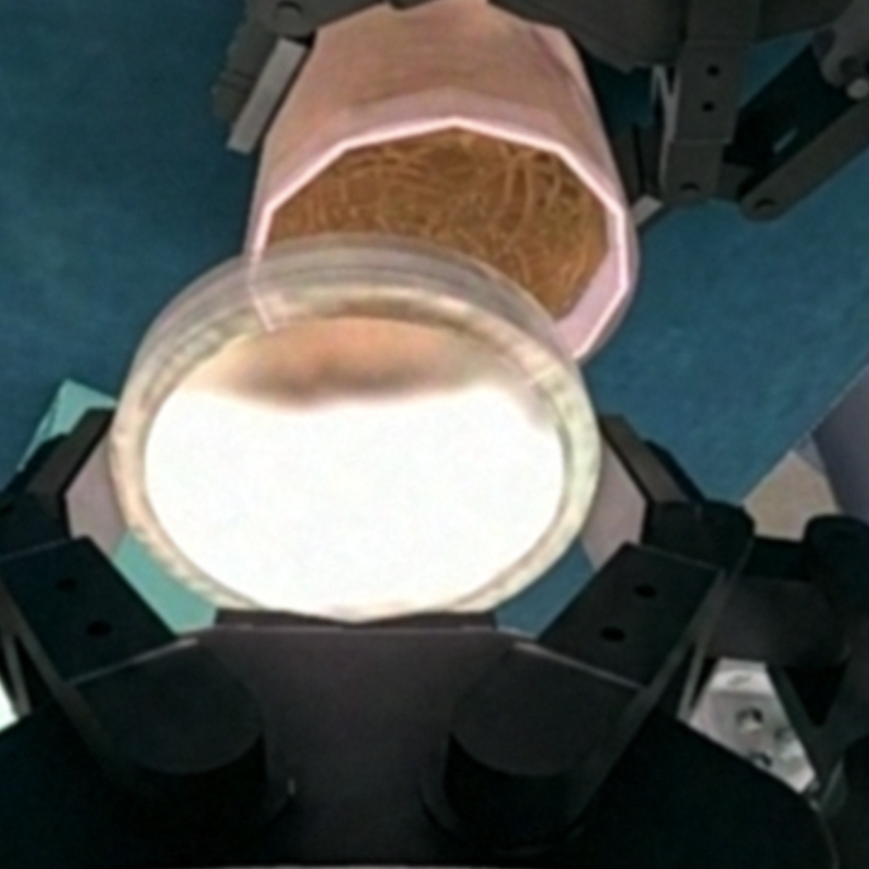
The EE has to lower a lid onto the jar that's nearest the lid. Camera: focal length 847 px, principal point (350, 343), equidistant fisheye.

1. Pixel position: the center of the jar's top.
(435, 285)
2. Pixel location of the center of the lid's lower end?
(354, 437)
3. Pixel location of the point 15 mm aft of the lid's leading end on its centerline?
(354, 497)
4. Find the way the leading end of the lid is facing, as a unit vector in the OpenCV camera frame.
[0.01, -0.58, 0.81]
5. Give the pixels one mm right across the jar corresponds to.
5.1
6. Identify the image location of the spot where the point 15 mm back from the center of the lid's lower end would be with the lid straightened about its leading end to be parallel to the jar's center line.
(354, 508)
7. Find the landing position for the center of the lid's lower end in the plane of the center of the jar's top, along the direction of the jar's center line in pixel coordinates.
(354, 322)
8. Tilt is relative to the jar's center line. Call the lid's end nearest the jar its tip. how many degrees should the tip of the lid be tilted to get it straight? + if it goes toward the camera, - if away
+11°
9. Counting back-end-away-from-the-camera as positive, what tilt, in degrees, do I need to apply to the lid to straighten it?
11 degrees
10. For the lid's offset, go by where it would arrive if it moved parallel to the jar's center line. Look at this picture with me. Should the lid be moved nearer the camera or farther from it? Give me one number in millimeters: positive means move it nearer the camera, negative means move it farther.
+9.2 mm
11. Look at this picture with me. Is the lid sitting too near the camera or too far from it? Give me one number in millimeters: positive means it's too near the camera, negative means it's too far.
-9.2 mm
